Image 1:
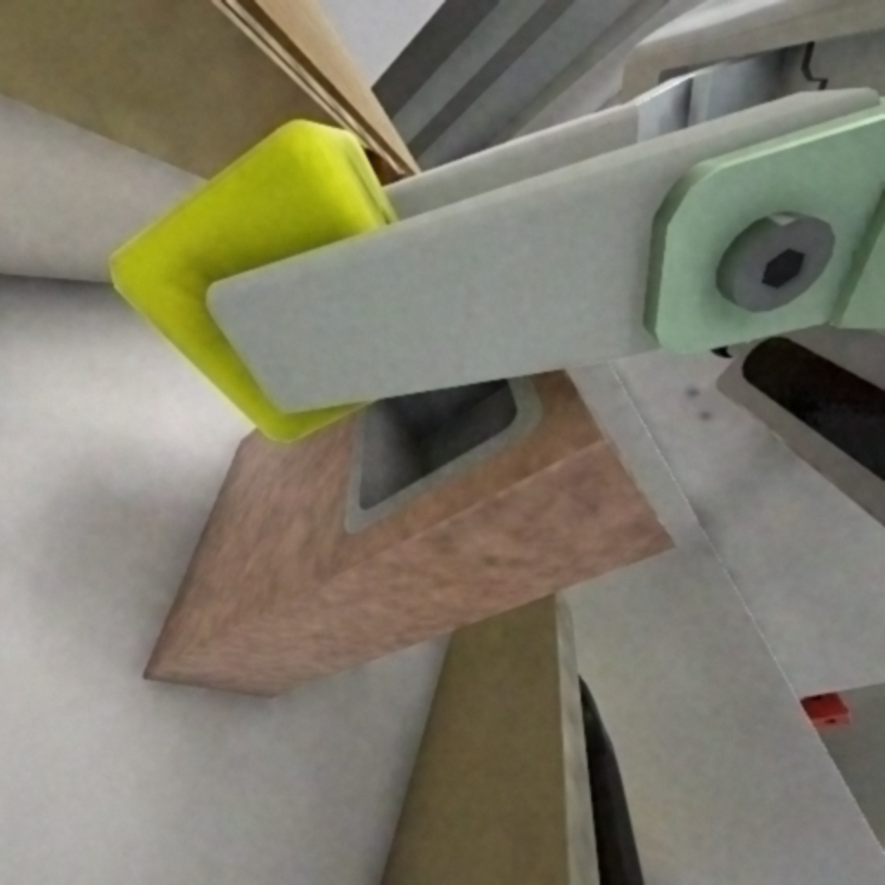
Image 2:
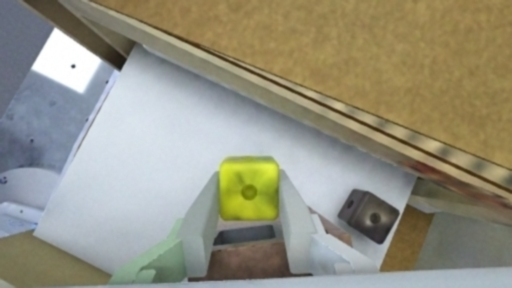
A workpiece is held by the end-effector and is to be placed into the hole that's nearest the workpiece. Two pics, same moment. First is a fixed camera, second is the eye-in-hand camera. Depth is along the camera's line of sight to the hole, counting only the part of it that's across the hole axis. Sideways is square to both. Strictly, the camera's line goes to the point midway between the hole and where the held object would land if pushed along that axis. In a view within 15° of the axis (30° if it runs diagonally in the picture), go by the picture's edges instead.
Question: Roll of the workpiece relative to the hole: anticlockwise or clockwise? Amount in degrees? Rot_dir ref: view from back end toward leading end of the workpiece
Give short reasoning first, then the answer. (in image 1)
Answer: Across its leading end, its midline runs from (302, 403) to (443, 331)
Matched to the hole, that would run from (303, 402) to (443, 332)
So it's rolled about 2° anticlockwise
Answer: 2° anticlockwise
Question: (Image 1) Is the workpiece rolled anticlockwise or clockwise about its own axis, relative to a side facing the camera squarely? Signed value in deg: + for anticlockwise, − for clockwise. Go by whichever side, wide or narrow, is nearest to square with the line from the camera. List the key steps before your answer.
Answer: Across its leading end, its midline runs from (302, 403) to (443, 331)
Square to the camera, that would run from (299, 416) to (437, 322)
So it's rolled about 21° clockwise
Answer: -21
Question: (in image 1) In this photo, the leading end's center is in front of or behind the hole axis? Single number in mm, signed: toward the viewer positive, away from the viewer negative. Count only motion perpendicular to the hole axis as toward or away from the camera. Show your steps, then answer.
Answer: Image 1: leading end at (369, 369), hole at (425, 407)
Image 2: leading end at (249, 211), hole at (244, 234)
Let g be the gap along the axis, d the offset away from image 1's camera, and s the offset downward in image 1
s ≈ 2.0 mm
In image 1 it looks 13.5 mm out along the axis: 0.86 g + 0.51 d - 0.01 s = 13.5
In image 2 it looks 4.3 mm across the axis (right is positive): 0.93 d - 0.37 s = 4.3
Solving: g = 12.5 mm, d = 5.4 mm
Answer: -5.4
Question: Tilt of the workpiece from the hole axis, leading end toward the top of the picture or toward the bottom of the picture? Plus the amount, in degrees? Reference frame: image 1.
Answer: 13° down
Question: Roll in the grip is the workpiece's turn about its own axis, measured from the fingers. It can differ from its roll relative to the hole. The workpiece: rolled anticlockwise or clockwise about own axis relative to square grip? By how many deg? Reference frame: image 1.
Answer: 2° anticlockwise
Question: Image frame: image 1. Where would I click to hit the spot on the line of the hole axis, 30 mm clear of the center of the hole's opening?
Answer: (308, 299)
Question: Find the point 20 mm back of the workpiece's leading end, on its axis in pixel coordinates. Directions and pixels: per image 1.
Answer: (303, 276)
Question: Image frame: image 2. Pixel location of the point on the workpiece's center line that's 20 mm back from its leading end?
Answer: (249, 181)
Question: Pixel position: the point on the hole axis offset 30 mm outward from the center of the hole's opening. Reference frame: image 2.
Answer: (239, 185)
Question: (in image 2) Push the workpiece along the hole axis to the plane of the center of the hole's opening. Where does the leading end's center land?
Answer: (251, 231)
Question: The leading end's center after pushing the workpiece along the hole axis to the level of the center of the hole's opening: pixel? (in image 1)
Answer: (409, 405)
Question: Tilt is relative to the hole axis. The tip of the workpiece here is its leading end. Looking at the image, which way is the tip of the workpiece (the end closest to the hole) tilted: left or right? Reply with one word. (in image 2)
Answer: left
